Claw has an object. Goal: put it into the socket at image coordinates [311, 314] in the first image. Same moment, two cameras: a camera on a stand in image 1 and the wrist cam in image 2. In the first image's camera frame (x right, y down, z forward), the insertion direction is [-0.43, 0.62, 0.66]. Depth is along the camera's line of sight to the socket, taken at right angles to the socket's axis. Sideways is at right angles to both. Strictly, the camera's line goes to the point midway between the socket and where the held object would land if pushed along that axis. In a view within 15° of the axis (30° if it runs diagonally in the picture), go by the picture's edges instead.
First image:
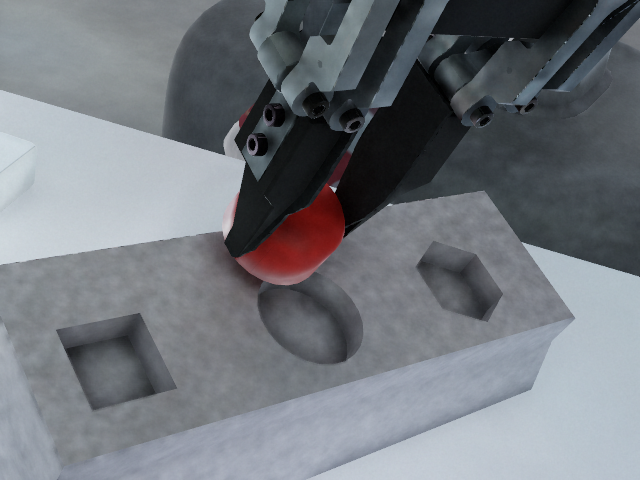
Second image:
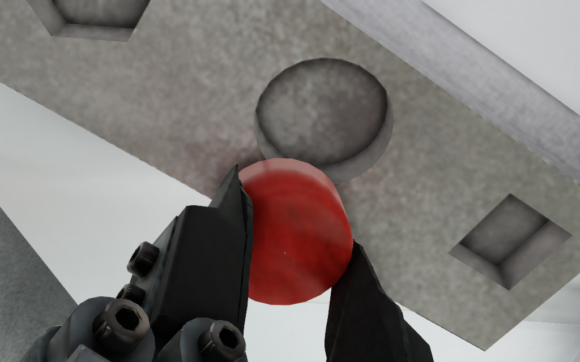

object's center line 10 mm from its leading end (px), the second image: (282, 236)

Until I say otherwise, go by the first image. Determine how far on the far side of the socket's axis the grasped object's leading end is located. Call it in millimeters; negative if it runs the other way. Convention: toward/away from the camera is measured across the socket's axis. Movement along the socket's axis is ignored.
+10.2
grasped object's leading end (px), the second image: (279, 216)
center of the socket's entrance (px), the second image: (323, 125)
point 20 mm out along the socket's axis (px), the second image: (328, 166)
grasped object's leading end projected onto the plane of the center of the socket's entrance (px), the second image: (280, 202)
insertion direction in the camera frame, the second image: [0.00, -0.51, 0.86]

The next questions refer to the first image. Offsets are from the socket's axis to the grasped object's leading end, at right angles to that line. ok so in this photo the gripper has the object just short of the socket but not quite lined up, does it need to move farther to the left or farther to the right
farther to the right

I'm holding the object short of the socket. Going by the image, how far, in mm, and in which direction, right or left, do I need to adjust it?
21.8 mm, right

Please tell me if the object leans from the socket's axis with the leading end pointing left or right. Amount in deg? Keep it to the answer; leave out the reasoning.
6.1° left
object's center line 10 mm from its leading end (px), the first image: (287, 219)
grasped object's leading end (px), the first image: (271, 237)
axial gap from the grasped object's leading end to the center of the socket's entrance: 6.3 mm

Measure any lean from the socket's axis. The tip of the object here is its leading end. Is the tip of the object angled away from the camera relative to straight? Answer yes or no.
yes

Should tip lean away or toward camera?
toward
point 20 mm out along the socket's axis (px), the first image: (342, 272)
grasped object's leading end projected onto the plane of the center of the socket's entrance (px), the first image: (263, 251)

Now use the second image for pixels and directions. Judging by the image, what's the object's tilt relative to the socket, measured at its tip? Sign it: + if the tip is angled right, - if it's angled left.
-4.9°

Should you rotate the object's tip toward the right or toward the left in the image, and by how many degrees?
Toward the right, 4.9°
